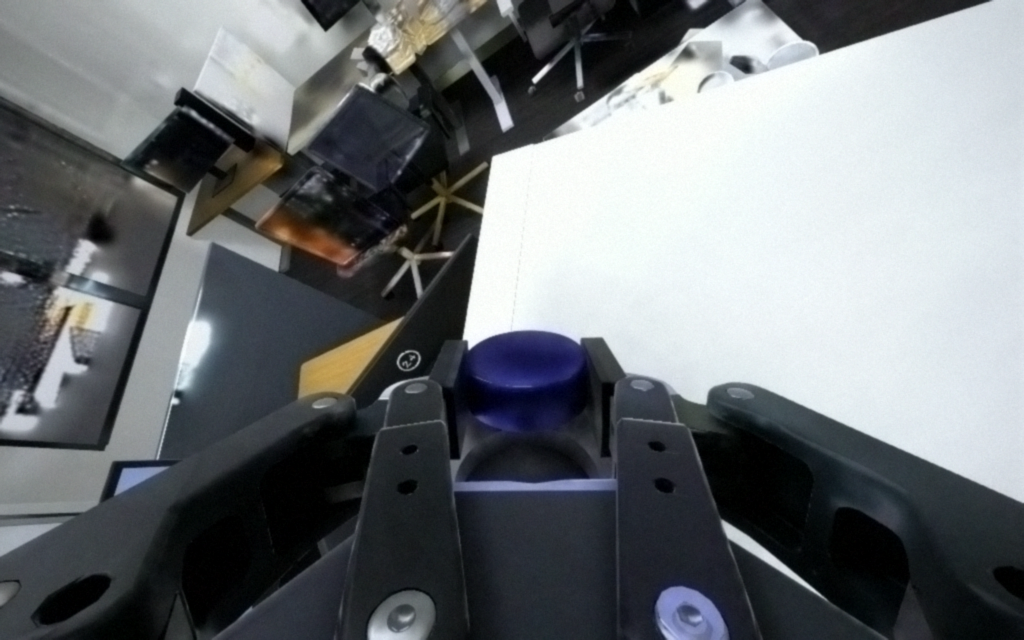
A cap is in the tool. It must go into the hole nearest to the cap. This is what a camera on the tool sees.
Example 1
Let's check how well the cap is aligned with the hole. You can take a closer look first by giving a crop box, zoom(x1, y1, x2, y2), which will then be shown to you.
zoom(300, 130, 730, 560)
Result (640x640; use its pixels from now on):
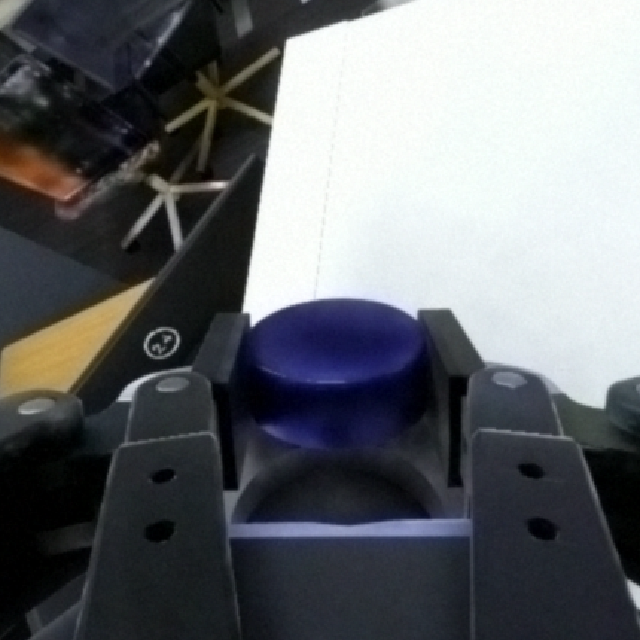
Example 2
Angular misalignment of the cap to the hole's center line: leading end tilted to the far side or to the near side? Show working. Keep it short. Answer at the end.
If it were straight, the cap would be seen about 43° from end-on
It's seen about 55° from end-on
Its tail end leans 55 - 43 = 12° to the far side, so its leading end points to the near side
So: Near side
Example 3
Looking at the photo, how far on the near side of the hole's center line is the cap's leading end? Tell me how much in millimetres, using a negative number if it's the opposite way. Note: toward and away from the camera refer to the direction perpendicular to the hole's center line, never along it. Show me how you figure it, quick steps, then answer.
Leading end at (336, 394), hole at (338, 525)
Gap along the axis ≈ 6.1 mm
Pushed straight in, it lands at (337, 412)
Its miss has a component of 112.1 px to the far side
Scale that way ≈ 3.89 px/mm
Offset = 112.1 / 3.89 = 28.8 mm
So: -28.8
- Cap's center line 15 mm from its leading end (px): (335, 337)
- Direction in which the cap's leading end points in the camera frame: [0.04, 0.92, 0.40]
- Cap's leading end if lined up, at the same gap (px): (337, 507)
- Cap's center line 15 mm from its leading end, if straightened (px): (335, 345)
